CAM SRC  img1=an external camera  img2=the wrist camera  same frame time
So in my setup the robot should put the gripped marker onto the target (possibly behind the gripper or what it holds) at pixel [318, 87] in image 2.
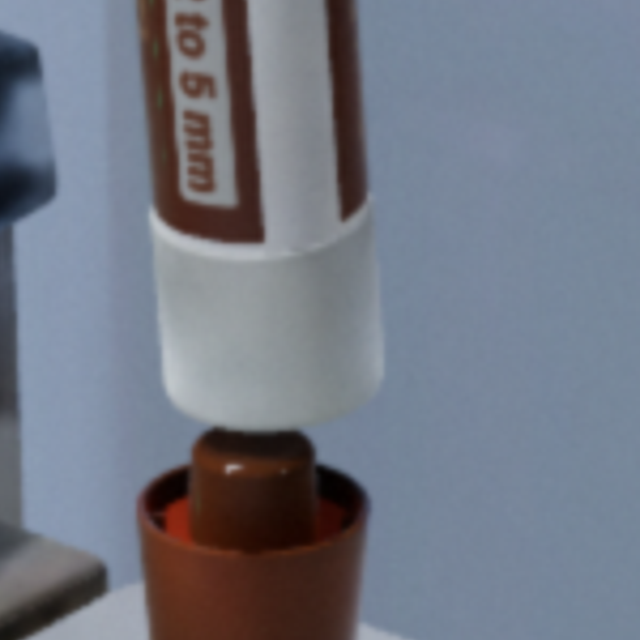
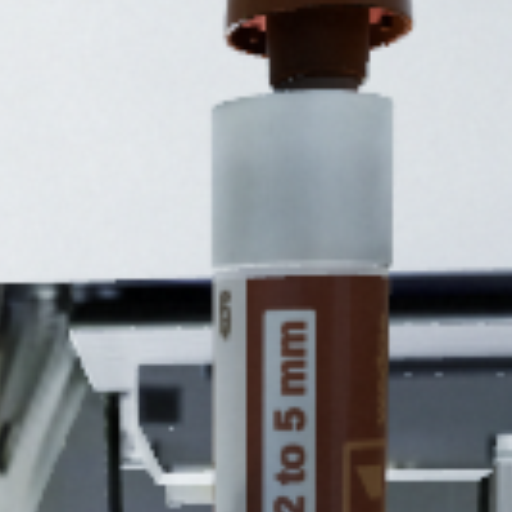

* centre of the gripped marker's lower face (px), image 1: (274, 380)
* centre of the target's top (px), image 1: (252, 443)
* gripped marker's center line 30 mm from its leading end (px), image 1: (249, 45)
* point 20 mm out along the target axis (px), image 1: (252, 213)
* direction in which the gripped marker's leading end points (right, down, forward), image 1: [0.08, 0.88, 0.46]
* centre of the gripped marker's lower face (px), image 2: (301, 104)
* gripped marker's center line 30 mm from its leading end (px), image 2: (299, 412)
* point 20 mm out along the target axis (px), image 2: (319, 287)
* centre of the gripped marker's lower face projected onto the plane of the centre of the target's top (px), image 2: (301, 73)
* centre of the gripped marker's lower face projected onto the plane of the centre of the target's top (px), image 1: (274, 413)
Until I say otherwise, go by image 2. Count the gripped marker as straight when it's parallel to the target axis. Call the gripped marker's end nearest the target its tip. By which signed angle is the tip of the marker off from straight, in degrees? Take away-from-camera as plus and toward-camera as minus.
-5°
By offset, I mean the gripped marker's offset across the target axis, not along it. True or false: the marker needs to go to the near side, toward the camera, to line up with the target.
False
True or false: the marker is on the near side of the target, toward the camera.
True
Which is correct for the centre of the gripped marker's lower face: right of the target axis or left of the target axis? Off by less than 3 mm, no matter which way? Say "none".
none
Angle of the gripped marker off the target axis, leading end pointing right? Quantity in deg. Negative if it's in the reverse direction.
1
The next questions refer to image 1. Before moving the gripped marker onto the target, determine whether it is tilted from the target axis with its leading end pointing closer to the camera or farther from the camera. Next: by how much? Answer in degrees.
farther, 4°
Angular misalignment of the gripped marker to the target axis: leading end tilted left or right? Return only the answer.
right
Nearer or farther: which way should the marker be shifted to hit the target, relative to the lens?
Nearer
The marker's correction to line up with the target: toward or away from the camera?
Toward
